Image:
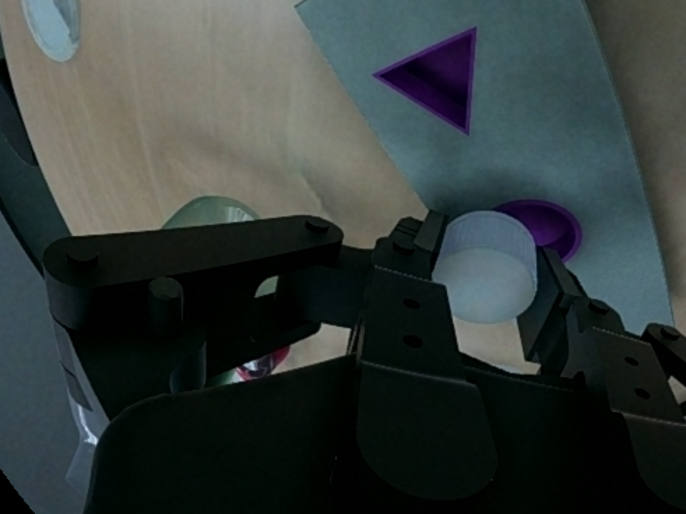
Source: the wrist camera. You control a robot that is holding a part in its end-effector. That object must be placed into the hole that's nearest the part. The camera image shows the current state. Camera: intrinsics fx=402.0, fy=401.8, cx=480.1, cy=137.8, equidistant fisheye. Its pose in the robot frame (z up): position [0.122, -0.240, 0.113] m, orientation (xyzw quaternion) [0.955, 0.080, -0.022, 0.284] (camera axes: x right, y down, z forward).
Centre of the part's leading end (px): (486, 252)
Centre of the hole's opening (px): (528, 239)
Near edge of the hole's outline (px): (531, 204)
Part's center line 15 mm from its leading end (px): (483, 282)
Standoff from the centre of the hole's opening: 10.5 mm
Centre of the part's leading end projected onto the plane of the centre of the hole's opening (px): (489, 228)
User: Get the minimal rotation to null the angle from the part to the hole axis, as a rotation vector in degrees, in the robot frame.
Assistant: [14, 2, 0]
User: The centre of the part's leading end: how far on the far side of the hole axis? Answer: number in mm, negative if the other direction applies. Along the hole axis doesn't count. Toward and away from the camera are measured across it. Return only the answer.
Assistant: -4.4
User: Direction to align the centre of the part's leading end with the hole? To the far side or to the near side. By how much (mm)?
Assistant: Far side, 4.4 mm
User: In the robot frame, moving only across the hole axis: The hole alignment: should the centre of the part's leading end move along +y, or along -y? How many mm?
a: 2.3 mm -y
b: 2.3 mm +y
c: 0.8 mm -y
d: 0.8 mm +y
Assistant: a
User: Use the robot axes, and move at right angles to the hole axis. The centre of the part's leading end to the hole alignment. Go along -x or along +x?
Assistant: +x
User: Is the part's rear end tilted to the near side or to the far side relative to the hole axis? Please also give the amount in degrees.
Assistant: Near side, 14°
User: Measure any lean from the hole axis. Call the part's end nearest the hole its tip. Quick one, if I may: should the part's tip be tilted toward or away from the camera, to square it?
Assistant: Toward
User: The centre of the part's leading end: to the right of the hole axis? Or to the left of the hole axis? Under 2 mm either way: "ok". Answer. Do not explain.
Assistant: Left
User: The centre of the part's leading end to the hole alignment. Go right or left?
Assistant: Right
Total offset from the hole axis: 14.0 mm
